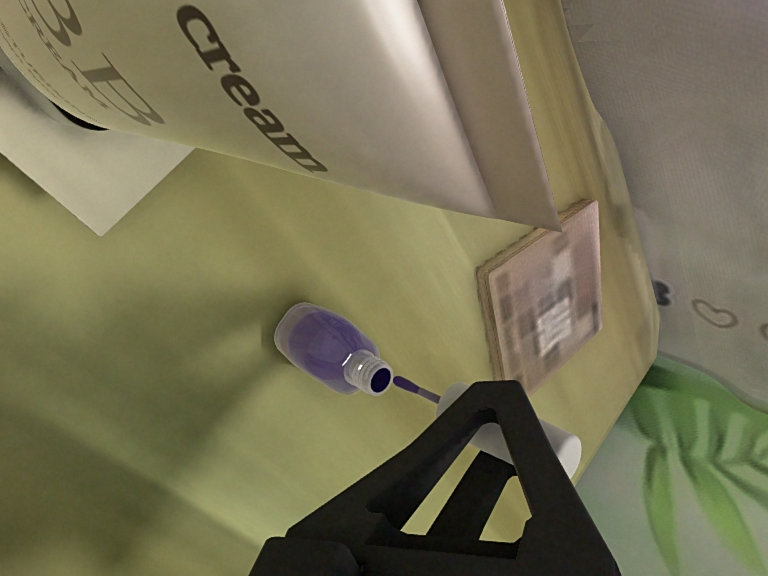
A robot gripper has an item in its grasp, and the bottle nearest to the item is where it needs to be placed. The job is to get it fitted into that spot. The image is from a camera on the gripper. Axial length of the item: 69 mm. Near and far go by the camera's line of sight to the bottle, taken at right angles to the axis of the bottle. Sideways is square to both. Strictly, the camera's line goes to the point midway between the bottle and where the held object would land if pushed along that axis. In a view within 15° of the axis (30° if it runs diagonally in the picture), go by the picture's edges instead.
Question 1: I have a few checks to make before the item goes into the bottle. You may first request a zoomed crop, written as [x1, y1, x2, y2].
[340, 310, 460, 430]
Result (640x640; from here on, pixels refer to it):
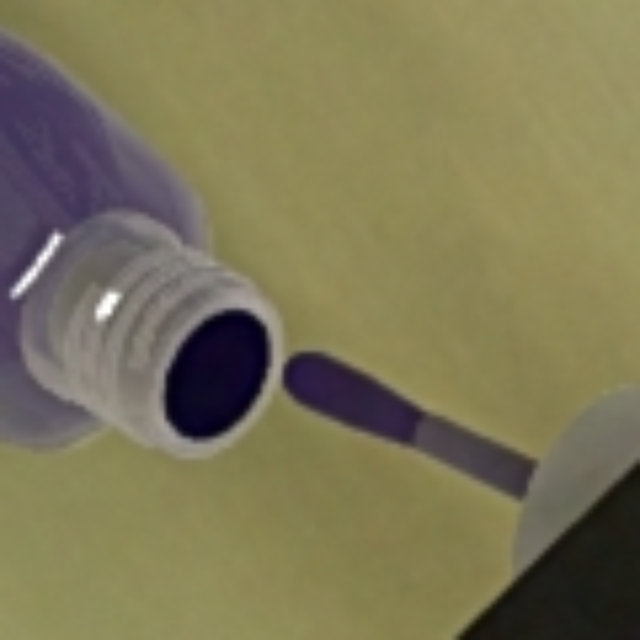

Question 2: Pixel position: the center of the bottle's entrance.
[218, 375]

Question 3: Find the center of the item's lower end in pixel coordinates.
[296, 371]

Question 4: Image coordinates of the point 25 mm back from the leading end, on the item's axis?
[574, 502]

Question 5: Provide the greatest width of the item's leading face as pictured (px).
59 px

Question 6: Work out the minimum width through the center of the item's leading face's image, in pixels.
39 px

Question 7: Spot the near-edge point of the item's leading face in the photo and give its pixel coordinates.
[279, 361]

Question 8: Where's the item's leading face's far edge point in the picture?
[313, 382]

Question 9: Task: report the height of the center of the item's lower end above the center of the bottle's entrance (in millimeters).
0 mm

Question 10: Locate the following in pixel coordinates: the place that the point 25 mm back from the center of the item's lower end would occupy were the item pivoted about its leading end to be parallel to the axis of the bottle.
[562, 528]

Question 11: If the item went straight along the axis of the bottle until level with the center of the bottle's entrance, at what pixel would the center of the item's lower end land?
[293, 370]

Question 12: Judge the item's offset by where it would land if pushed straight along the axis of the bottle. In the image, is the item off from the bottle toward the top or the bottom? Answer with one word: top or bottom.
top

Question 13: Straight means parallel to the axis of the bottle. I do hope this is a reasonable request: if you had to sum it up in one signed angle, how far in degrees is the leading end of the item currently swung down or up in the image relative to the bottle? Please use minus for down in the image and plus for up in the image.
-4°

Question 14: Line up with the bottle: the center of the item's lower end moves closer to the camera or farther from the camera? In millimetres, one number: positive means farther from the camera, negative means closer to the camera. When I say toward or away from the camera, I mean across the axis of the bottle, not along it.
-6

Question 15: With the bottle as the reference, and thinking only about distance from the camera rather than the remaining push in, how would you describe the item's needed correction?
Closer to the camera
